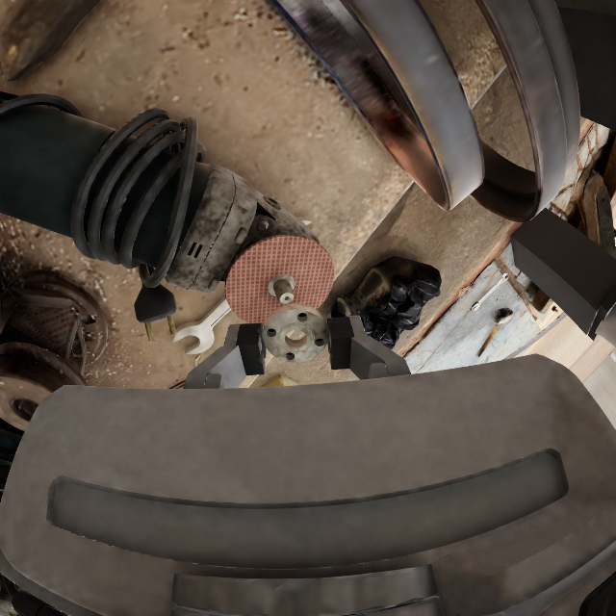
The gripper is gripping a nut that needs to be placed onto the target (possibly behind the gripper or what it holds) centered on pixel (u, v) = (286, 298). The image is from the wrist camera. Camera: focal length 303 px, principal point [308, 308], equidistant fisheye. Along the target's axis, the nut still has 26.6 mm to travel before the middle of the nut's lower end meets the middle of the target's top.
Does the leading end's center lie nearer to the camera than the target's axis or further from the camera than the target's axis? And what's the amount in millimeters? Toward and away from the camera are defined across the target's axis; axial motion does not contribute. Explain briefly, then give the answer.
Leading end at [295, 331], target at [286, 298]
Gap along the axis ≈ 26.6 mm
Pushed straight on, it lands at [281, 296]
Its miss has a component of 3.8 px nearer to the camera
Scale that way ≈ 1.4 px/mm
Offset = 3.8 / 1.4 = 2.7 mm
Final answer: 2.7 mm nearer

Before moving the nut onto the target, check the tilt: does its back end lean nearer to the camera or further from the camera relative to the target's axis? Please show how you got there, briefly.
Leading end at [295, 331]
10 mm back along its center line: [296, 344]
If it were straight, that would be at [302, 347]
The difference has a component of 3.6 px nearer to the camera
At about 1.41 px/mm, that's 3.6 / 1.41 = 2.6 mm
Its back end leans asin(2.6 / 10) = 15° that way, so its leading end points further from the camera
Final answer: nearer

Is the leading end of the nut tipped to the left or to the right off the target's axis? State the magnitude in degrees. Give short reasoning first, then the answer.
Leading end at [295, 331]
10 mm back along its center line: [296, 344]
If it were straight, that would be at [302, 347]
The difference has a component of 4.6 px to the left
At about 2.26 px/mm, that's 4.6 / 2.26 = 2.0 mm
Its back end leans asin(2.0 / 10) = 12° that way, so its leading end points to the right
Final answer: 12 degrees right
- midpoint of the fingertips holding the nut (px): [295, 330]
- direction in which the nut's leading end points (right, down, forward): [-0.04, -0.51, 0.86]
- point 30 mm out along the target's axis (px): [303, 338]
